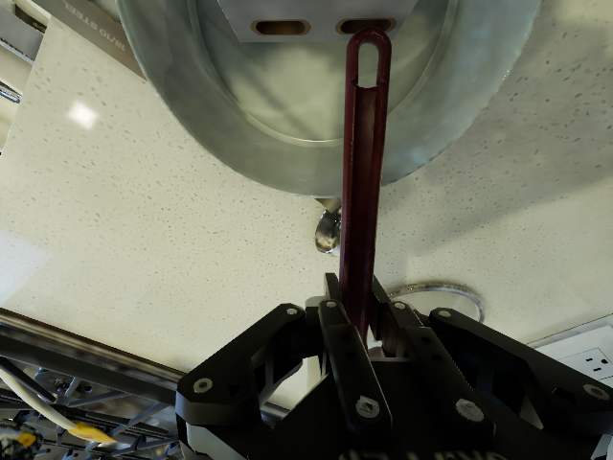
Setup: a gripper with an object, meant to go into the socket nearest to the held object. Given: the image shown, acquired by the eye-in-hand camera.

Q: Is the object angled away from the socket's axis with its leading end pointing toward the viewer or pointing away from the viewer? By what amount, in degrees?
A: 0.5° toward
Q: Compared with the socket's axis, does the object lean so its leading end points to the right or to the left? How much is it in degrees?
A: 1.4° right
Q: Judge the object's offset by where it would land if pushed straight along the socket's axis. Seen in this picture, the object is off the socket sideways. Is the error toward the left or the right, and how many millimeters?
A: Toward the right, 2 mm
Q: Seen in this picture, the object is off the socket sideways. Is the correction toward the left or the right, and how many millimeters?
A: Toward the left, 2 mm
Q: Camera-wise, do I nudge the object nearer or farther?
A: farther
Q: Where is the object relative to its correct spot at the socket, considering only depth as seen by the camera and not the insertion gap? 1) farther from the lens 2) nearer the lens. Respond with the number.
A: 2
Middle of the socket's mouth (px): [365, 26]
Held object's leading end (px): [370, 27]
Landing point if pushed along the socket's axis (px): [370, 21]
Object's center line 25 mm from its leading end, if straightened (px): [367, 89]
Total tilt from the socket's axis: 1.5°
